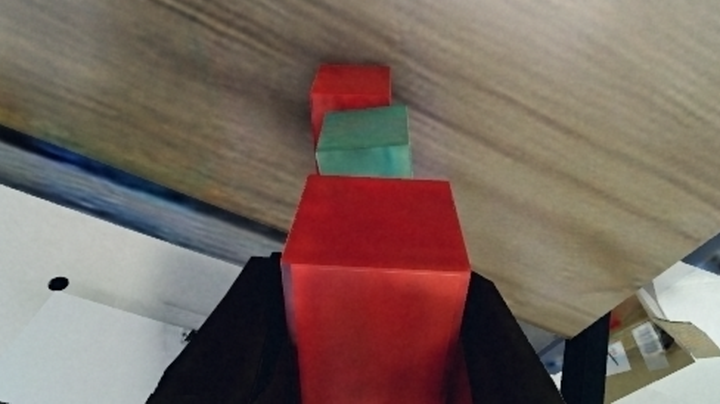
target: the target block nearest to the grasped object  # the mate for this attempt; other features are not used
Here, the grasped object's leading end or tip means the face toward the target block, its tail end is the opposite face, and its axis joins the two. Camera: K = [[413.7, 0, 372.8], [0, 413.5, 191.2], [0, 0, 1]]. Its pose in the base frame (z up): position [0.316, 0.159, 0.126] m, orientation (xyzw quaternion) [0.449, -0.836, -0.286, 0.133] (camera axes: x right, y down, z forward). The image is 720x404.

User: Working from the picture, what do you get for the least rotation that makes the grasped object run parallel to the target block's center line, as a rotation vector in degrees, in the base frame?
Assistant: [-5, -6, 0]
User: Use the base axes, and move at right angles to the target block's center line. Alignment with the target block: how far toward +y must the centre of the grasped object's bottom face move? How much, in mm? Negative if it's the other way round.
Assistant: 10
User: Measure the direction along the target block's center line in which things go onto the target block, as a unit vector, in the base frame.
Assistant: [0.00, 0.00, -1.00]
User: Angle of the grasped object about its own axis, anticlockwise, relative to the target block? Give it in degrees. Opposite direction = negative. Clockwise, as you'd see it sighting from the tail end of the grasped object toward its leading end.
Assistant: -8.7
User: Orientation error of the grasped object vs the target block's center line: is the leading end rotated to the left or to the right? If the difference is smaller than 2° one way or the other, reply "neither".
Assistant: neither
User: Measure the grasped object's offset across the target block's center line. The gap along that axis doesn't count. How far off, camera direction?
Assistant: 16 mm too close to the camera.
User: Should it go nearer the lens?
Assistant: No
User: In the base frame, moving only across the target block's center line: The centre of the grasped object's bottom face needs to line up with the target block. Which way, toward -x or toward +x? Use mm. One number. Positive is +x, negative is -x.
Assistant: -12
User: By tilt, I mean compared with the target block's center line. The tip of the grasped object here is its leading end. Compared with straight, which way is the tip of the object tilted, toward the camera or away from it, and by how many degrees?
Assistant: Away from the camera, 7.6°
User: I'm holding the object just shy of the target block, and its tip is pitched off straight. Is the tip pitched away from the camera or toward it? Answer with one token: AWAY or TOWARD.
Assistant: AWAY
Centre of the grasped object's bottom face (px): (374, 281)
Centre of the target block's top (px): (373, 220)
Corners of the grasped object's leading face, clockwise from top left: (307, 173), (449, 179), (424, 363), (316, 358)
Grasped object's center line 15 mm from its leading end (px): (372, 327)
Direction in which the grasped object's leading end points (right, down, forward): [0.03, -0.49, 0.87]
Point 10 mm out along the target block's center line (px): (372, 239)
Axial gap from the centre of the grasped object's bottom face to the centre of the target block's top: 42 mm
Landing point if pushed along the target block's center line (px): (378, 185)
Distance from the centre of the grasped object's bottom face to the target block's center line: 16 mm
